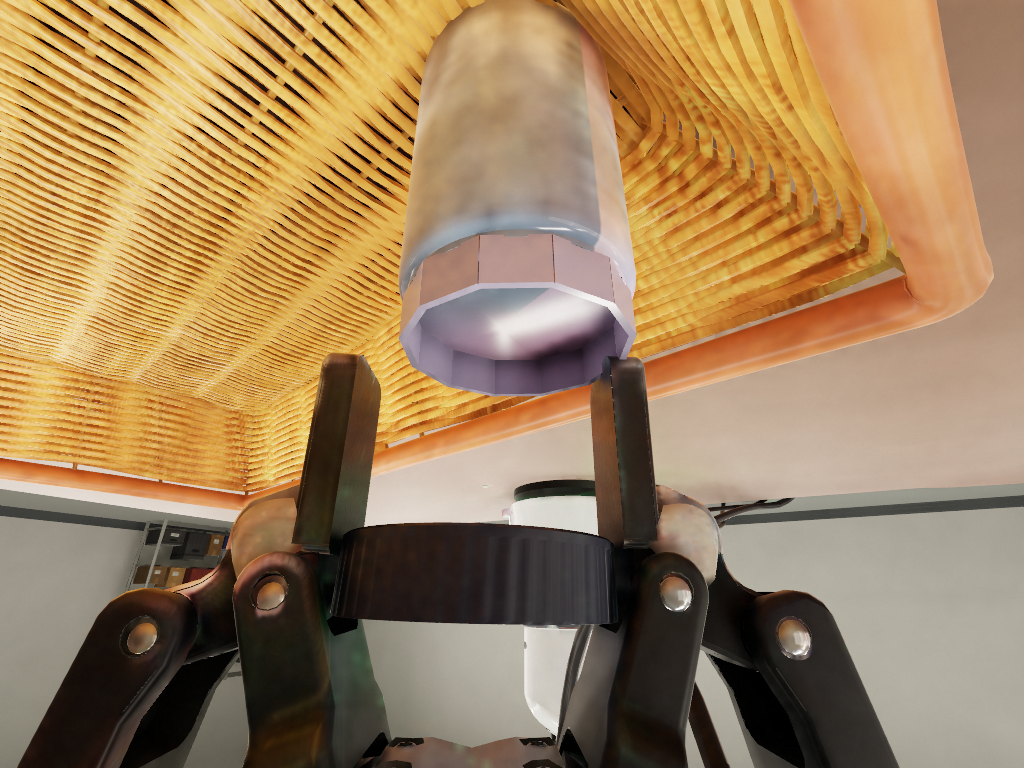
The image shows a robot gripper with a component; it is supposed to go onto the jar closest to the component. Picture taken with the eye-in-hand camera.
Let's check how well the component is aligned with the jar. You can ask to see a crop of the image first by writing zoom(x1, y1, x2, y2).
zoom(210, 130, 830, 750)
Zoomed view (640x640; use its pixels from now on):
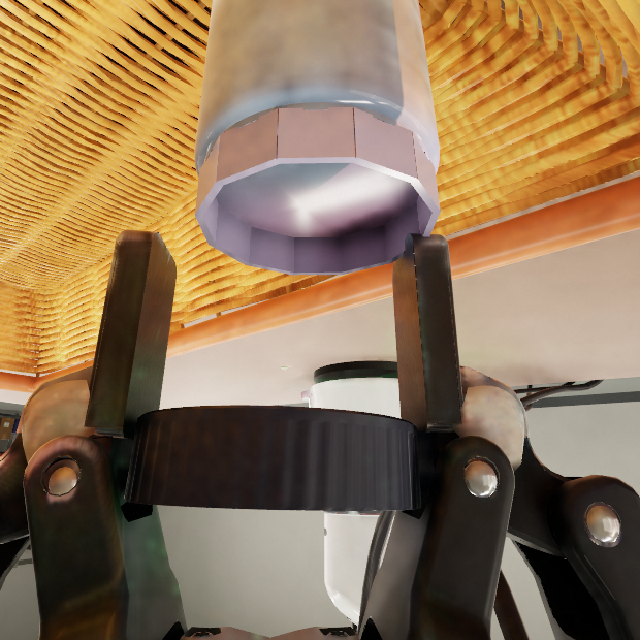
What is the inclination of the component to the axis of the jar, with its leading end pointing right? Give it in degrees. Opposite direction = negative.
1
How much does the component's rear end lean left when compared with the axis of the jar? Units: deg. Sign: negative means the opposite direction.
1
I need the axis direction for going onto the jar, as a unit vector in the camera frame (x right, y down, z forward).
[0.00, -0.91, 0.42]
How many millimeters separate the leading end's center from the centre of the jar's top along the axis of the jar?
33.9 mm
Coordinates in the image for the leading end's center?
[279, 424]
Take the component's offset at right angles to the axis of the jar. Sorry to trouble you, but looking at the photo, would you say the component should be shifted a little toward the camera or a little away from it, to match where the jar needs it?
toward
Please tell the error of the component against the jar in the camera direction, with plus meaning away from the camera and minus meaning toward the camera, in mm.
+16.4 mm
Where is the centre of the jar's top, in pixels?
[317, 229]
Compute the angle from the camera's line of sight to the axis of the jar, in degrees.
61°
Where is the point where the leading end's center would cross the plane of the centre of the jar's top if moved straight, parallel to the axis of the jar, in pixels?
[283, 264]
